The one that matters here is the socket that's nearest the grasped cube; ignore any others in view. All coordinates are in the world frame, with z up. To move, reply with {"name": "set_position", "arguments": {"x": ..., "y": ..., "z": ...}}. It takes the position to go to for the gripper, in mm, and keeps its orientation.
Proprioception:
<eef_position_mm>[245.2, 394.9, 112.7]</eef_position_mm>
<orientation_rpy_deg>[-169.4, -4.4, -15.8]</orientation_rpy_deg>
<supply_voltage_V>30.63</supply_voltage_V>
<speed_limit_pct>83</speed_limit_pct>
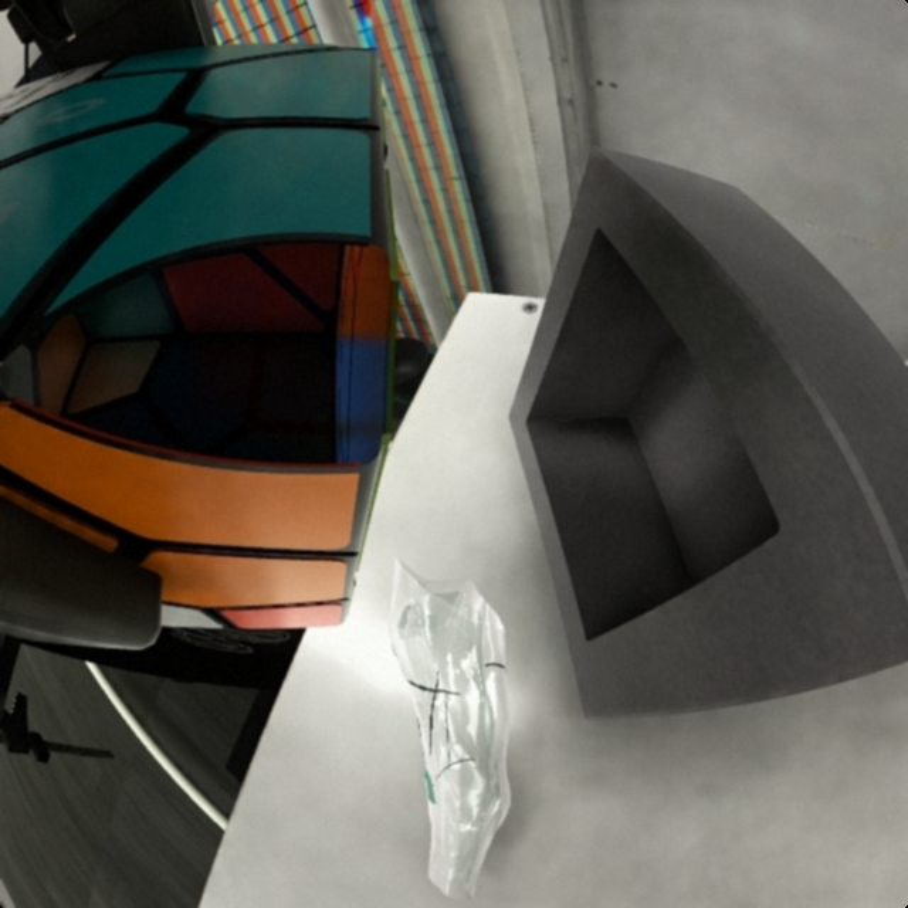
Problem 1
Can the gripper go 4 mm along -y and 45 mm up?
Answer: {"name": "set_position", "arguments": {"x": 245.2, "y": 390.9, "z": 157.7}}
